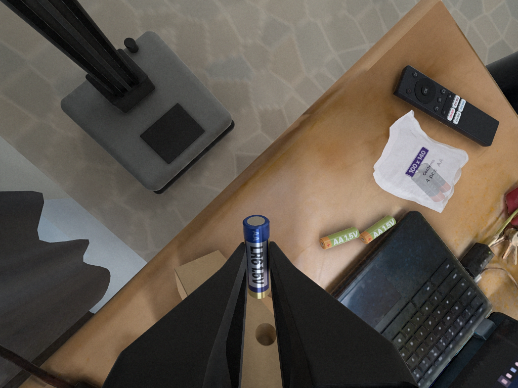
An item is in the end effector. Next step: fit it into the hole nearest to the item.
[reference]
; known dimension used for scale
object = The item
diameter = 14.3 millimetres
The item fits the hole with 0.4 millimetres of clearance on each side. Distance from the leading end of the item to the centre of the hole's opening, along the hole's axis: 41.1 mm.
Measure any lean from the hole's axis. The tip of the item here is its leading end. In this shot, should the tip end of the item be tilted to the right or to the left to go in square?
It should be tilted to the left.
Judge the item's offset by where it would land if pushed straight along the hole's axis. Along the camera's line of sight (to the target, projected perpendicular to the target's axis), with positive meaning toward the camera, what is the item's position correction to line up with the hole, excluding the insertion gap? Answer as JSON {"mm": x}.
{"mm": 1}
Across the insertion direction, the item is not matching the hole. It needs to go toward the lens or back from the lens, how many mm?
Toward the lens, 1 mm.
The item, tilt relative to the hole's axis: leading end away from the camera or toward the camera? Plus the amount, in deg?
Toward, 1 degree
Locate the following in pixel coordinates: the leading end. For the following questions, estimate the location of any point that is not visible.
(259, 290)
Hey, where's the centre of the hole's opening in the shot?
(265, 333)
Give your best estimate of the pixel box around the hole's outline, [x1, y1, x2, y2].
[255, 323, 276, 345]
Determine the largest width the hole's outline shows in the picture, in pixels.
23 px
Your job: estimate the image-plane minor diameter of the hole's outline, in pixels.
21 px
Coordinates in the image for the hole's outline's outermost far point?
(266, 323)
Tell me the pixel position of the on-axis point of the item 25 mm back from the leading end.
(257, 258)
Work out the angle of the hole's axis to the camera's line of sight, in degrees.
31 degrees
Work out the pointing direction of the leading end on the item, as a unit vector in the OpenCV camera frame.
[0.03, 0.92, 0.38]
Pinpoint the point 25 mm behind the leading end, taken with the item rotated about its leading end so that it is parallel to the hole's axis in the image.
(260, 259)
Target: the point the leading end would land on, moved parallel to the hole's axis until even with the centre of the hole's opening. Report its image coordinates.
(257, 330)
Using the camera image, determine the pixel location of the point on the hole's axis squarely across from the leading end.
(269, 292)
